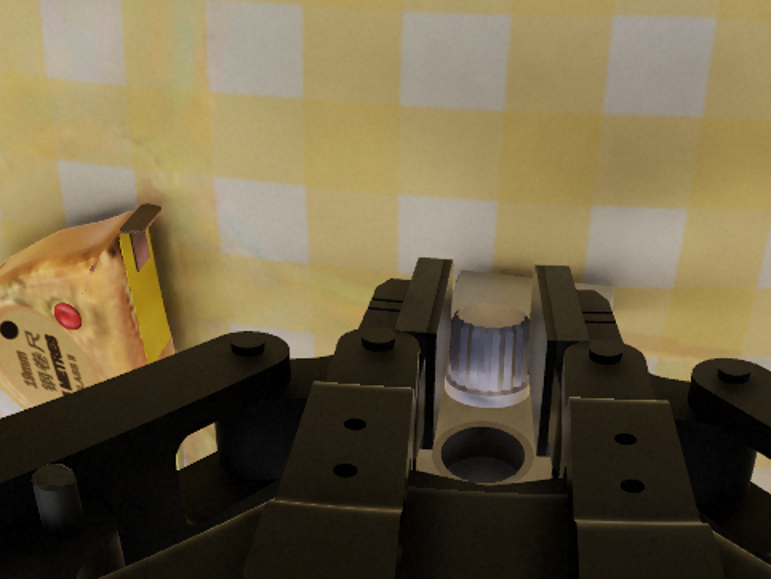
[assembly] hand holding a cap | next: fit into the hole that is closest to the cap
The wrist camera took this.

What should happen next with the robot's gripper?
Swing the cap's rear end 13° towards the camera, pivoting on its leading end. Then push it straight in.
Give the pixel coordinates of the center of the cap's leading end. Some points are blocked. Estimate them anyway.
(487, 388)
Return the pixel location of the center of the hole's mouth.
(482, 453)
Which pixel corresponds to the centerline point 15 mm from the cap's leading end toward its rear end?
(490, 321)
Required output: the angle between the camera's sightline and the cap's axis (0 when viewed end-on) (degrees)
63°
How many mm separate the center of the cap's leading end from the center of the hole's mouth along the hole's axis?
19.4 mm
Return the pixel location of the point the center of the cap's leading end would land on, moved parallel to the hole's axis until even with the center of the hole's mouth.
(484, 455)
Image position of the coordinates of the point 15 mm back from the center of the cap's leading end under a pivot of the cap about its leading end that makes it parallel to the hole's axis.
(489, 329)
